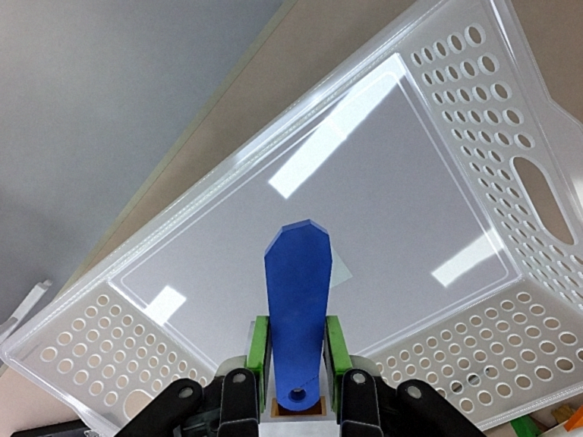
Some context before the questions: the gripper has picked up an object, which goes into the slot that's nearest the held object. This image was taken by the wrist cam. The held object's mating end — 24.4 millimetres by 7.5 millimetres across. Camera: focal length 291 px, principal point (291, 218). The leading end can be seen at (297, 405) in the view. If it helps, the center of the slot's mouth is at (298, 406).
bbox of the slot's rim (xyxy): [275, 397, 322, 415]
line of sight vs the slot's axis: 35°
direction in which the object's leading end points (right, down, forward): [0.01, 0.95, 0.32]
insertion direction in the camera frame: [0.09, 0.92, 0.38]
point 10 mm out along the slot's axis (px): (297, 394)
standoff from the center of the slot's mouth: 2 mm
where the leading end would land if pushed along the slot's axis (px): (298, 407)
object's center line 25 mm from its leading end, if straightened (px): (294, 374)

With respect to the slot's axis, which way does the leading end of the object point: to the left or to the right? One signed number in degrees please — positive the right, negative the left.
-5

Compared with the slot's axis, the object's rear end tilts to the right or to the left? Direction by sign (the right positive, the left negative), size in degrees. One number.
5

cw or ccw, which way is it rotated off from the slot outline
ccw

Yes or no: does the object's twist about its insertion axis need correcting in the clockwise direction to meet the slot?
Yes

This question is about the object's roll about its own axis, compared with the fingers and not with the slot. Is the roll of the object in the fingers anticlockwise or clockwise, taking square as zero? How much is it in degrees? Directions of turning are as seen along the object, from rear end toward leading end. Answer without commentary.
anticlockwise, 2°

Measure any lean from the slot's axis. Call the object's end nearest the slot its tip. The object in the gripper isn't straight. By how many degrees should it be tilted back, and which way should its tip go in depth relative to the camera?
3°, tip away from the camera
